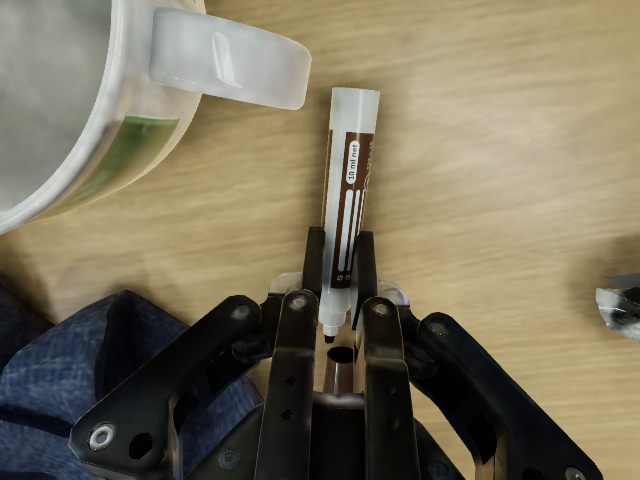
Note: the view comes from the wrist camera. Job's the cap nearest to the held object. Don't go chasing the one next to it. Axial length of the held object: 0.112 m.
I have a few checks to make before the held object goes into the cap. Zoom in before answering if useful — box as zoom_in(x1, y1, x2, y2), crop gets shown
zoom_in(260, 270, 380, 390)
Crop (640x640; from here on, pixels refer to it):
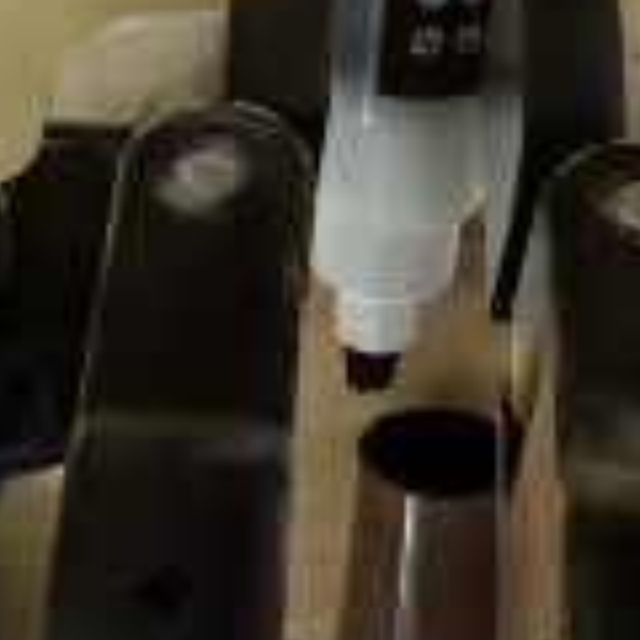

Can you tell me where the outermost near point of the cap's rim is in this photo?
(440, 495)

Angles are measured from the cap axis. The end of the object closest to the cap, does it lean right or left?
It leans left.

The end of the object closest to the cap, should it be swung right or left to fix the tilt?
It should be swung right.

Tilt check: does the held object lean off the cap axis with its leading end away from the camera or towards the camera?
Away

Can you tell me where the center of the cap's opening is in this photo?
(441, 450)

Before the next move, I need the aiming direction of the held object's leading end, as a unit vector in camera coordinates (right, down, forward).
[-0.09, 0.95, 0.31]

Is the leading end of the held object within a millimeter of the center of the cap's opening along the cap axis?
No

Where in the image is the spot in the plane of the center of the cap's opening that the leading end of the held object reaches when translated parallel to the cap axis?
(368, 443)

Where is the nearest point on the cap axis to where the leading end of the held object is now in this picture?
(444, 402)

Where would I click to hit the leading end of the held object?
(370, 395)

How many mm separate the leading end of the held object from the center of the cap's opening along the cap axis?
4.8 mm
